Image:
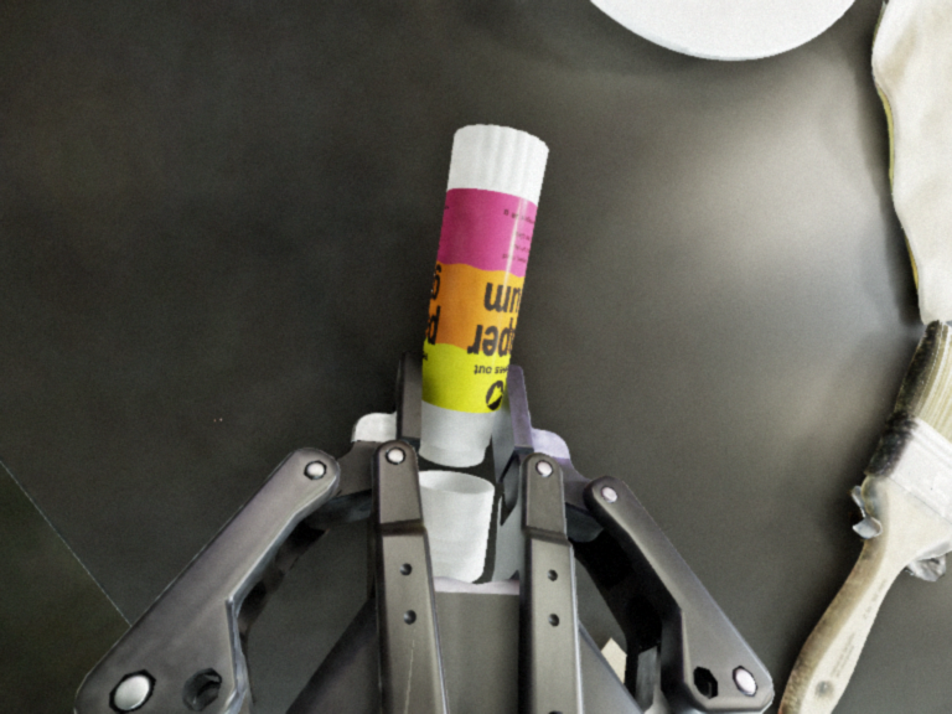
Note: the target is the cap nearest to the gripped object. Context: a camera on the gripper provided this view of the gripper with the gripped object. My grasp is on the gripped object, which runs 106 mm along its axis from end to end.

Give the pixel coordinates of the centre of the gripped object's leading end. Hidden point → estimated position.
(450, 453)
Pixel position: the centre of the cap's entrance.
(452, 481)
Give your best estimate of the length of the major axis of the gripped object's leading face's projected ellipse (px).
68
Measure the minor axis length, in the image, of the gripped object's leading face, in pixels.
26
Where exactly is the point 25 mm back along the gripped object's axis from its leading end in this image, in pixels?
(461, 386)
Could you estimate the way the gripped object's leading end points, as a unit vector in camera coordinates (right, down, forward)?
[-0.17, 0.97, 0.16]
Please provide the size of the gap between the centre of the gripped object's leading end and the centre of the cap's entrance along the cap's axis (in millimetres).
9.9
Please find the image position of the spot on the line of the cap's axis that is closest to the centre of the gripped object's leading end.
(456, 454)
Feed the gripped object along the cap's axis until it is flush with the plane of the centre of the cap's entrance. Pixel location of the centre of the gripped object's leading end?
(446, 480)
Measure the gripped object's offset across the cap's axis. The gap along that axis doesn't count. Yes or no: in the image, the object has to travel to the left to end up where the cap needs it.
No
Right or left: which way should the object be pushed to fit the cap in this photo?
It should be pushed to the right.
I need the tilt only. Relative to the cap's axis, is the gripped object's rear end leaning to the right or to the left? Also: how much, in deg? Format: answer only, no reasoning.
1 degree right
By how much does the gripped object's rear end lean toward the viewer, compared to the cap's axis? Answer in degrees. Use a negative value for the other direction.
+11
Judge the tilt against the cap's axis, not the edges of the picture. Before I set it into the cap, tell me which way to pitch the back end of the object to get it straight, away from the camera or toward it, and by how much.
Away from the camera by 11°
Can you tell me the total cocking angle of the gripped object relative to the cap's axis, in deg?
12
